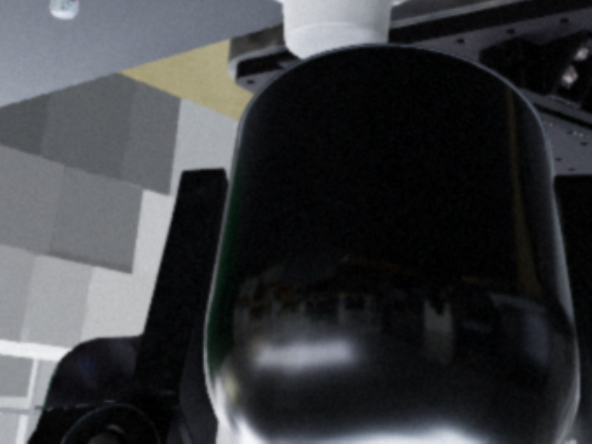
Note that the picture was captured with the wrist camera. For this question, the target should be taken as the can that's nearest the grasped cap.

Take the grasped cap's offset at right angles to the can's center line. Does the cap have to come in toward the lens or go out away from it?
in

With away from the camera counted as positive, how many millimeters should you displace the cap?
-10.3 mm

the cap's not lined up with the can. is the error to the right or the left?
to the right

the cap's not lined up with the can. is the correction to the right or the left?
to the left

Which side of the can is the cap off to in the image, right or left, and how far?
Right, 9.4 mm

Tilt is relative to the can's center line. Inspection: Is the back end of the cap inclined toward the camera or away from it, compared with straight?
The back end is inclined 24° toward the camera.
